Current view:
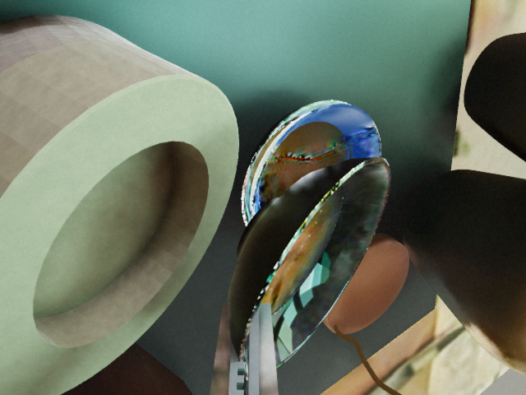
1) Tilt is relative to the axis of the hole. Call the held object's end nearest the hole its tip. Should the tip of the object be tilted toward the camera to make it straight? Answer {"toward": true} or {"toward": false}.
{"toward": true}

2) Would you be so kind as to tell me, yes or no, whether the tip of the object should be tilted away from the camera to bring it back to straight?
No

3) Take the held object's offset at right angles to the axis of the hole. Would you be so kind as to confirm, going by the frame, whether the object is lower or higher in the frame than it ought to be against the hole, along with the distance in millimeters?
Higher, 26.1 mm

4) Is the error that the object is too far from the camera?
Yes

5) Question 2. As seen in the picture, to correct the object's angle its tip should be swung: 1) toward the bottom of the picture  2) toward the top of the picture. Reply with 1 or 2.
1
